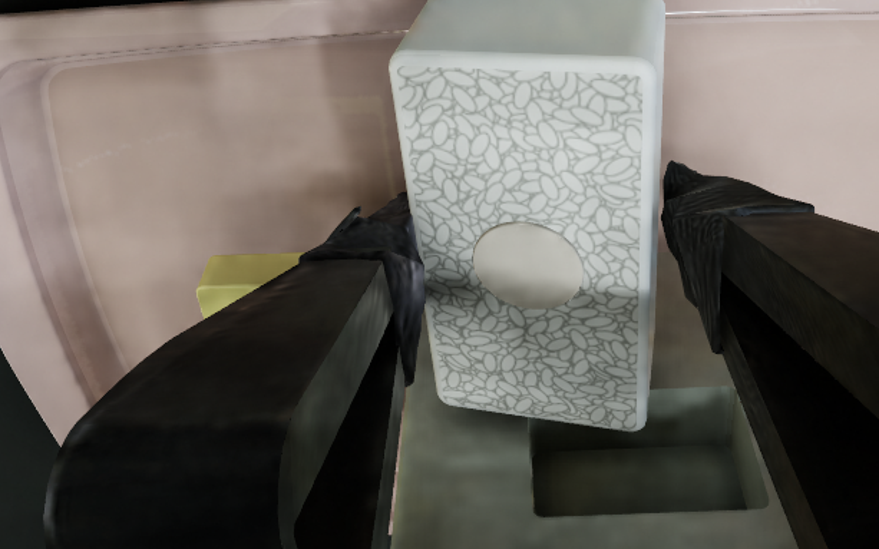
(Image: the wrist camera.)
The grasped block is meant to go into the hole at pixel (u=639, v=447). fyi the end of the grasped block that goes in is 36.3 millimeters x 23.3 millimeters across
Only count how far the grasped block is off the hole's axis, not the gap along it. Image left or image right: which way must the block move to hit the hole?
Image right

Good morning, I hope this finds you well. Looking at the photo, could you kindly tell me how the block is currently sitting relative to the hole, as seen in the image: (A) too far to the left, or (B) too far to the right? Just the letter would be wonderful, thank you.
A

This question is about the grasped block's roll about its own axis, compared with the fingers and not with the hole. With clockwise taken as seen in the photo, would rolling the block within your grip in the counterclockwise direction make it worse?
No

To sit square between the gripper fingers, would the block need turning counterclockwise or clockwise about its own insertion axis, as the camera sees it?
Counterclockwise

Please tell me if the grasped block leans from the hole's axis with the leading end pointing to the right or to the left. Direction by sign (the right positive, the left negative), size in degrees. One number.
0
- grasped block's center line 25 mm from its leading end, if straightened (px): x=543, y=266
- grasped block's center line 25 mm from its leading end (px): x=543, y=267

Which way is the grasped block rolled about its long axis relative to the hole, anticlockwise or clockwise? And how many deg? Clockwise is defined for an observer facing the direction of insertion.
clockwise, 13 deg

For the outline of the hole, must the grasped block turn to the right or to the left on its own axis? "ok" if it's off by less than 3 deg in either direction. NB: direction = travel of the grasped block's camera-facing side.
right
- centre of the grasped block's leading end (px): x=550, y=371
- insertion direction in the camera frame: [0.09, 0.85, 0.51]
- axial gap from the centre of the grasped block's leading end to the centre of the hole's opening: 3 mm
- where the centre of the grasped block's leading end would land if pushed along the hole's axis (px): x=550, y=382

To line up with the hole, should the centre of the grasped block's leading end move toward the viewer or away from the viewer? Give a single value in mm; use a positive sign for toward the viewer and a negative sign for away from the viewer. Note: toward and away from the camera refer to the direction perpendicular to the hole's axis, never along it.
14

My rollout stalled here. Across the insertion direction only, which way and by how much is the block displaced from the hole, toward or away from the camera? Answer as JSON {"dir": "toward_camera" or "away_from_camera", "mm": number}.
{"dir": "away_from_camera", "mm": 14}
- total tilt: 0 deg
